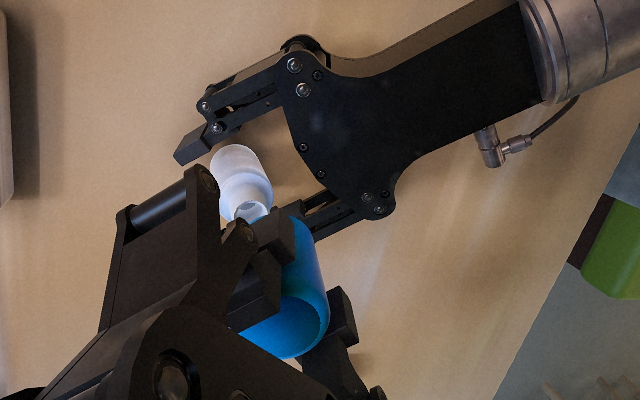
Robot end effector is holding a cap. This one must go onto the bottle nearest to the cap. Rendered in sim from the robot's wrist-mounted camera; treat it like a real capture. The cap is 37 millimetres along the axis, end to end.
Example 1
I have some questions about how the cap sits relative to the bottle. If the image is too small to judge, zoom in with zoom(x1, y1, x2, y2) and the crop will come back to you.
zoom(150, 120, 410, 380)
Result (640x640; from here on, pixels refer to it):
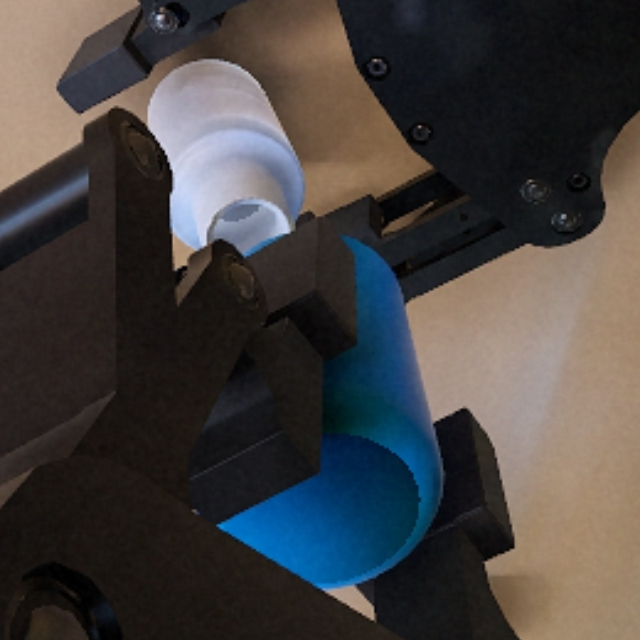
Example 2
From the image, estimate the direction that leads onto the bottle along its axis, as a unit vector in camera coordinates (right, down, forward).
[-0.30, -0.42, 0.86]
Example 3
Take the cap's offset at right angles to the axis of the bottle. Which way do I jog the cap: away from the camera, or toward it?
away
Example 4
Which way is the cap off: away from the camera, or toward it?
toward
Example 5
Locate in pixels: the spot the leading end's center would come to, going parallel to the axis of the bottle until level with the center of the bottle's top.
[266, 204]
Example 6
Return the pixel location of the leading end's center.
[309, 315]
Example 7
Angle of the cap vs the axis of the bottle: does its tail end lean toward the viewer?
yes
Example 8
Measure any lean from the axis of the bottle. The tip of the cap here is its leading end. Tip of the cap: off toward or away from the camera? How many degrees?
Away, 3°
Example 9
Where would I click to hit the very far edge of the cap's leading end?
[334, 389]
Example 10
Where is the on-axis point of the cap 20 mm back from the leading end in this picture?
[315, 405]
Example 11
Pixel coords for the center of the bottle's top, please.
[248, 235]
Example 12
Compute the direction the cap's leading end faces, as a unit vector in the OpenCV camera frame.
[-0.14, -0.42, 0.90]
